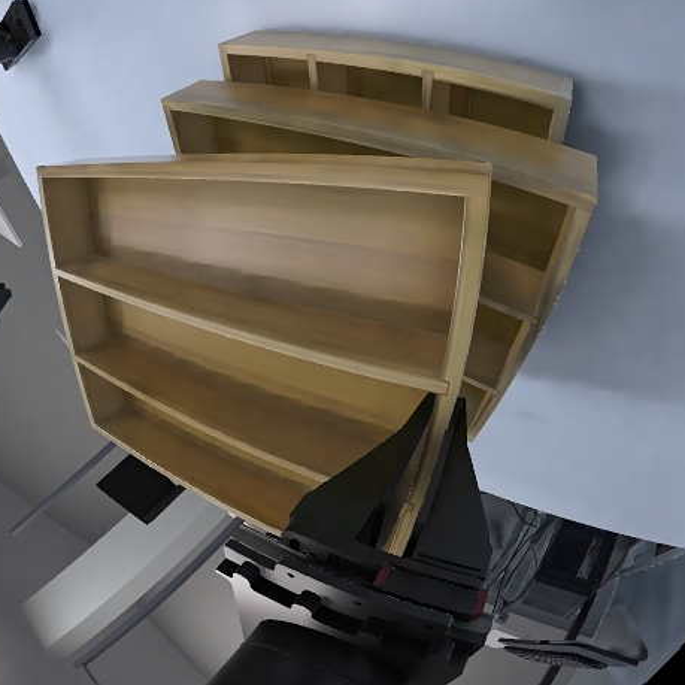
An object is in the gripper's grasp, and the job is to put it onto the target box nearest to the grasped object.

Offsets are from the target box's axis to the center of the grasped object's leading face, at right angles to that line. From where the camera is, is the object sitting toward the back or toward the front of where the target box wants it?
back
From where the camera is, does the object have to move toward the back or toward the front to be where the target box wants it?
front
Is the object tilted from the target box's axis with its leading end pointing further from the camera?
yes
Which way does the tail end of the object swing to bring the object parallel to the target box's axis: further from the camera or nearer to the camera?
further
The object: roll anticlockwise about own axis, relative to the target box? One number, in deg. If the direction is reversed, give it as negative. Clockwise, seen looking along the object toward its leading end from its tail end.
9
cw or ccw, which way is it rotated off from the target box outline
ccw
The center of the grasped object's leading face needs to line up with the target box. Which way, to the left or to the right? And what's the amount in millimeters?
18 mm right
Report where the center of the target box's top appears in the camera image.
(331, 282)
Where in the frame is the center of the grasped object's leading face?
(234, 340)
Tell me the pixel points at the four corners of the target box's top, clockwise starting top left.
(159, 98), (598, 197), (471, 443), (221, 310)
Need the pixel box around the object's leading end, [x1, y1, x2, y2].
[84, 158, 492, 530]
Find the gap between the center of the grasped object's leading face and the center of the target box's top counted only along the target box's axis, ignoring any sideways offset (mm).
67
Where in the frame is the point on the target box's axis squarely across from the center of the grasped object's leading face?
(264, 356)
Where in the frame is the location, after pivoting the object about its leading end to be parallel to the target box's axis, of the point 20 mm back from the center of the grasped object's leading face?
(210, 364)
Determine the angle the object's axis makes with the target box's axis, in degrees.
24
